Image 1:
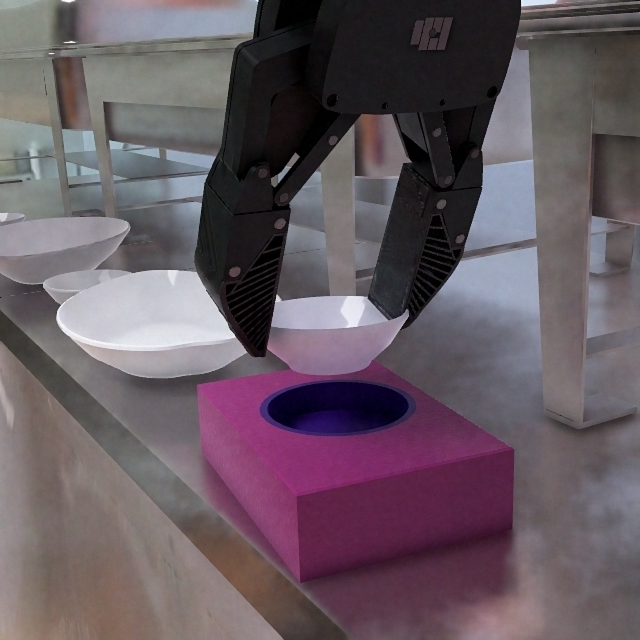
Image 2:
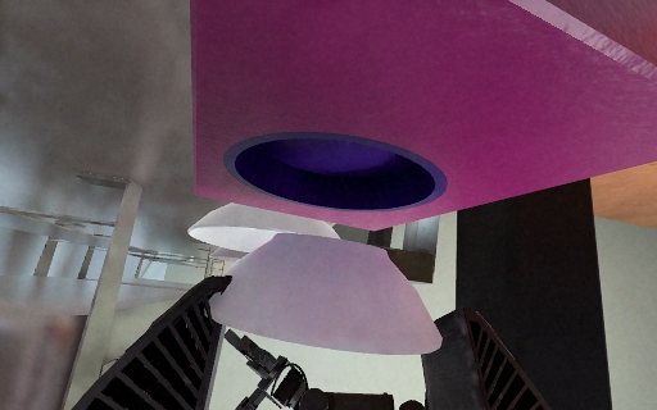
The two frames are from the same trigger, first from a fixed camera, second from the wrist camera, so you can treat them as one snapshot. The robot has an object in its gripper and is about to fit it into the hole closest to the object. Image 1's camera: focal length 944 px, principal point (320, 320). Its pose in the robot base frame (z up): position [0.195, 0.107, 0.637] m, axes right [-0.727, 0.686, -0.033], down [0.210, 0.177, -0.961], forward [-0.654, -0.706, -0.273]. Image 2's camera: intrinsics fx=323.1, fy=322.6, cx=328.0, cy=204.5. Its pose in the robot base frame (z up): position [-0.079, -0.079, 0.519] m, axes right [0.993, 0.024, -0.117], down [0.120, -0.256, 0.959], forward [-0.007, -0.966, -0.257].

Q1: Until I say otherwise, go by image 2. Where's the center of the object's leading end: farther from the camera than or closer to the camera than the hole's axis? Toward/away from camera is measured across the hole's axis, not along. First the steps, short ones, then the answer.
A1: Image 2: leading end at (330, 243), hole at (333, 183)
Image 1: leading end at (329, 364), hole at (337, 405)
Let g be the gap along the axis, d the offset away from image 2's camera, and s the offset to the right in image 2
s ≈ 1.3 mm
In image 2 it looks 19.1 mm out along the axis: 0.95 g + 0.32 d = 19.1
In image 1 it looks -3.0 mm across the axis (right is positive): -0.7 d - 0.72 s = -3.0
Solving: g = 19.1 mm, d = 2.9 mm
Answer: Farther

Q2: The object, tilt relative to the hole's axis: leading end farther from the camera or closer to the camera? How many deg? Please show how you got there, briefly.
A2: If it were straight, the object would be seen about 82° from end-on
It's seen about 85° from end-on
Its rear end leans 85 - 82 = 3° farther from the camera, so its leading end points closer to the camera
Answer: 3° closer

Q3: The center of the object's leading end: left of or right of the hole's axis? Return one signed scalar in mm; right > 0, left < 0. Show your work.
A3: Leading end at (330, 243), hole at (333, 183)
Gap along the axis ≈ 19.2 mm
Pushed straight in, it lands at (337, 187)
Its miss has a component of 3.9 px right
Scale that way ≈ 3.02 px/mm
Offset = 3.9 / 3.02 = 1.3 mm
Answer: +1.3

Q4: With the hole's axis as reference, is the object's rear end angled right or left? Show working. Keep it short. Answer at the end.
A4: Leading end at (330, 243)
20 mm back along its center line: (320, 308)
If it were straight, that would be at (322, 308)
The difference has a component of 2.2 px left
At about 3.27 px/mm, that's 2.2 / 3.27 = 0.7 mm
Its rear end leans asin(0.7 / 20) = 2° that way, so its leading end points right
Answer: Left

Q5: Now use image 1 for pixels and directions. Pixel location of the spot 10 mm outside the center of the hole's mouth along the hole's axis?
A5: (337, 384)

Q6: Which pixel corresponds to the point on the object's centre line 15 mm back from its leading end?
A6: (328, 331)

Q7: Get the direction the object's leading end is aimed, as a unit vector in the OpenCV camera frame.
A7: [0.04, 0.98, 0.21]

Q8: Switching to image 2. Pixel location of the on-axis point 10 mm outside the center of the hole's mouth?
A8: (329, 213)

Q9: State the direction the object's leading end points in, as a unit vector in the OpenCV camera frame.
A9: [0.15, -0.97, 0.21]

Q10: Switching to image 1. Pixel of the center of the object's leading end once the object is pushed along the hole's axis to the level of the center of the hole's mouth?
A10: (331, 404)
